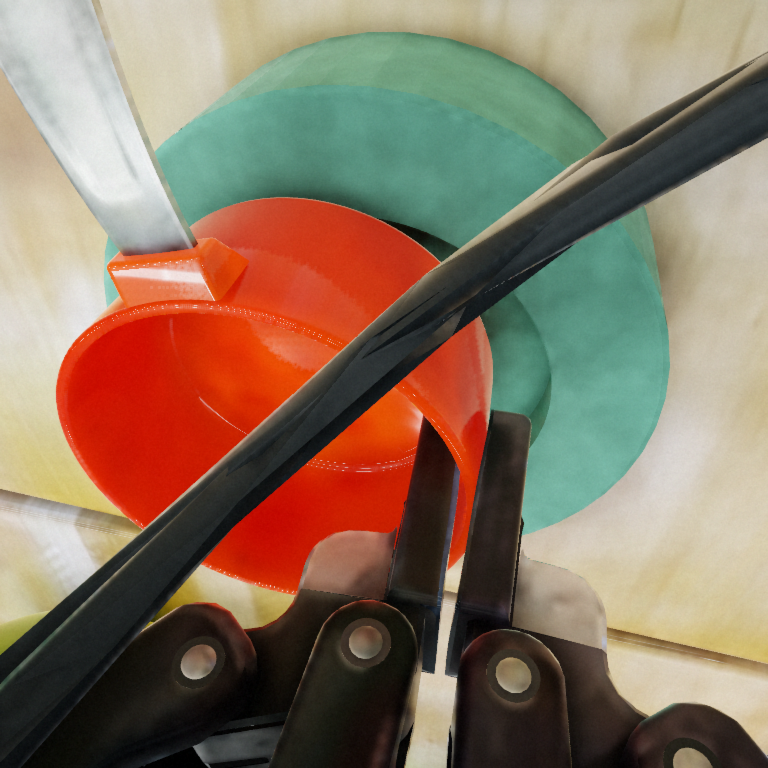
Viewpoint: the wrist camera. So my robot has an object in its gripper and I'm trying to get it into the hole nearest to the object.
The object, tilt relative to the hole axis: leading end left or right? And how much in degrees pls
Left, 0.3°

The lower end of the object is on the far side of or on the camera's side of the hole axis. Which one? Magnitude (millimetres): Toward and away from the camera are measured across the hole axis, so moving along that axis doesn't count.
Camera's side, 4 mm

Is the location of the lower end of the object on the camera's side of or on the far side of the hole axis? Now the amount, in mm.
Camera's side, 4 mm

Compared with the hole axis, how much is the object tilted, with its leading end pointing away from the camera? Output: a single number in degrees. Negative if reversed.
-0.4

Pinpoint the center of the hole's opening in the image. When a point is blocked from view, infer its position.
[366, 380]

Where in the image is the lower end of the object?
[321, 354]

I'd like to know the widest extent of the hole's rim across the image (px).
365 px

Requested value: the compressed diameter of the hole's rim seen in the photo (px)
267 px

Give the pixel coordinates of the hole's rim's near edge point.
[434, 235]

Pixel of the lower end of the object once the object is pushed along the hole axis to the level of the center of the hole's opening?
[324, 348]

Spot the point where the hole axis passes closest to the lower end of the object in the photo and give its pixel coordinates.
[364, 387]
